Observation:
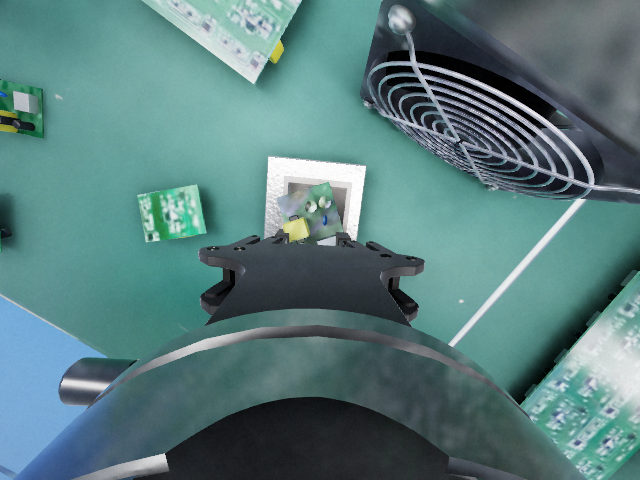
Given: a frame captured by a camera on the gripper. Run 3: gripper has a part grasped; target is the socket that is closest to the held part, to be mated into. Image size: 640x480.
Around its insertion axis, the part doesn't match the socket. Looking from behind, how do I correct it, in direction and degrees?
Clockwise by 23°
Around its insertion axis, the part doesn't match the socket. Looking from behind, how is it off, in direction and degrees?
Counter-clockwise by 23°
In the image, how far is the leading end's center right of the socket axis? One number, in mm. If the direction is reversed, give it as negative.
0
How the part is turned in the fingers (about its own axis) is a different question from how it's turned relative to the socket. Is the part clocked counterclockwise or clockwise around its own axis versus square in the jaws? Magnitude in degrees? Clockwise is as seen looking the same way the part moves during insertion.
20° counterclockwise
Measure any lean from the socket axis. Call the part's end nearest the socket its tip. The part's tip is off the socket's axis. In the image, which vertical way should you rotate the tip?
Up
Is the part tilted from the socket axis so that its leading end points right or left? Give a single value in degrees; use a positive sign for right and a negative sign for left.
-5
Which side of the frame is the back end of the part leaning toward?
Right
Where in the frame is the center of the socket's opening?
(314, 223)
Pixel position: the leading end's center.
(313, 224)
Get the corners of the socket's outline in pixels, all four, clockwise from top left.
(288, 182), (347, 188), (338, 261), (283, 255)
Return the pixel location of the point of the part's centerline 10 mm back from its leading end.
(313, 225)
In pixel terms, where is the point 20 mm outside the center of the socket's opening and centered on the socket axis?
(311, 228)
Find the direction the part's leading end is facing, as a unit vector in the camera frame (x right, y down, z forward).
[-0.02, -0.12, 0.99]
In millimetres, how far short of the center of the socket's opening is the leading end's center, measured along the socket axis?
Unclear when looking along the axis: probably 0 to 13 mm. A look from the side would help.
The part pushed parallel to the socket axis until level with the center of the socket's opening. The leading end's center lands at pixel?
(314, 223)
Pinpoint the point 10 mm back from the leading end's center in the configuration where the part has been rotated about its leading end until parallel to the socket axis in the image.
(311, 227)
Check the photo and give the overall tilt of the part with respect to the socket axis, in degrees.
8
